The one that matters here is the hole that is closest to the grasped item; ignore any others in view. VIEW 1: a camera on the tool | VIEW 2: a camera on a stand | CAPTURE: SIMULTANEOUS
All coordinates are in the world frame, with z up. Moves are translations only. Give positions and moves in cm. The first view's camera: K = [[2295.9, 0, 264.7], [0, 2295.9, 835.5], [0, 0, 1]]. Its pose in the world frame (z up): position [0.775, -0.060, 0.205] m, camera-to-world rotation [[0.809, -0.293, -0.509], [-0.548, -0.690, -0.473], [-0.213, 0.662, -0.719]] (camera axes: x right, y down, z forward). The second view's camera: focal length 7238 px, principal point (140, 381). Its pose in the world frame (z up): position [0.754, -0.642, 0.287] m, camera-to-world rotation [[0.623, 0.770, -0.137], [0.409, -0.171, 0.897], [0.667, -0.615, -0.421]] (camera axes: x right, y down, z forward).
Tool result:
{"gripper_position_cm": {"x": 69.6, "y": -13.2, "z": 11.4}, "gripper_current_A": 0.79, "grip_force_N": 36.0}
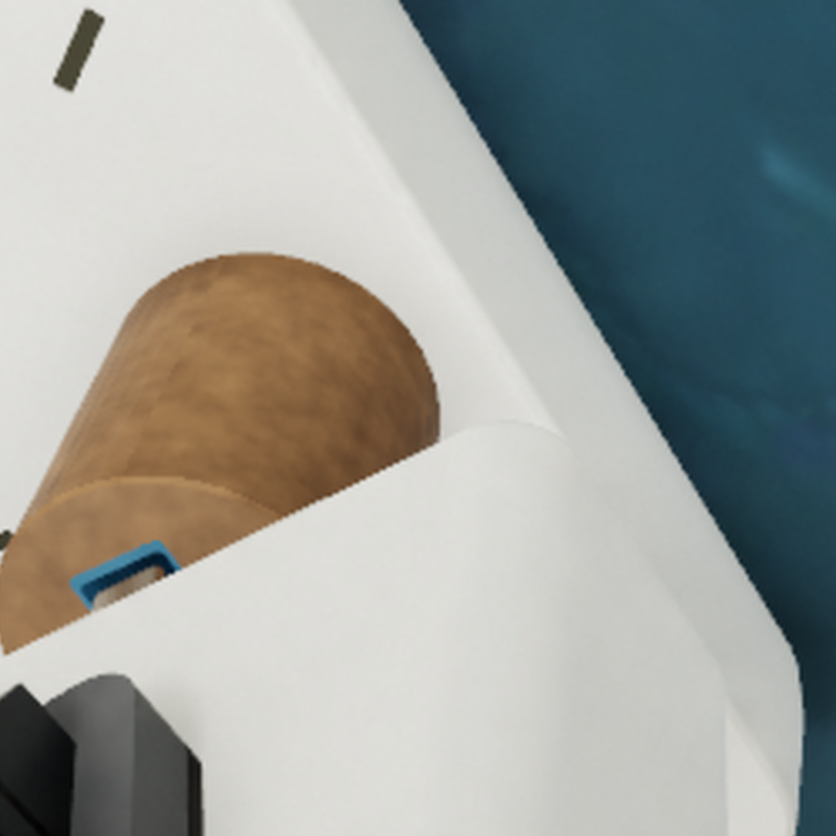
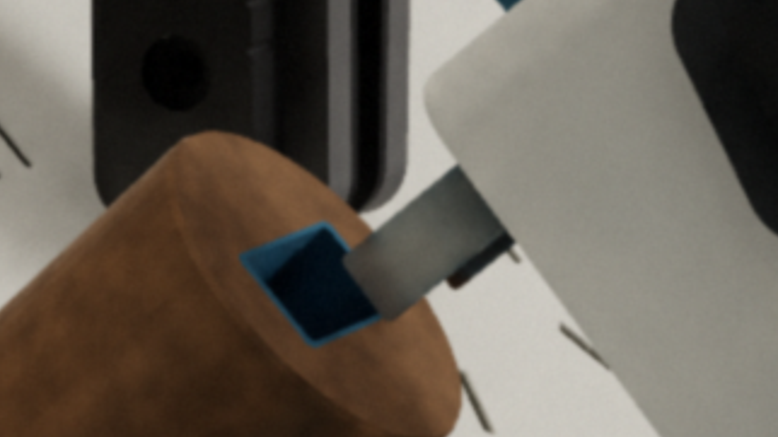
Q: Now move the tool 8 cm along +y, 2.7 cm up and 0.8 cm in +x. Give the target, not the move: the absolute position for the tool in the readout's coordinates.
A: {"x": 70.4, "y": -5.2, "z": 14.1}
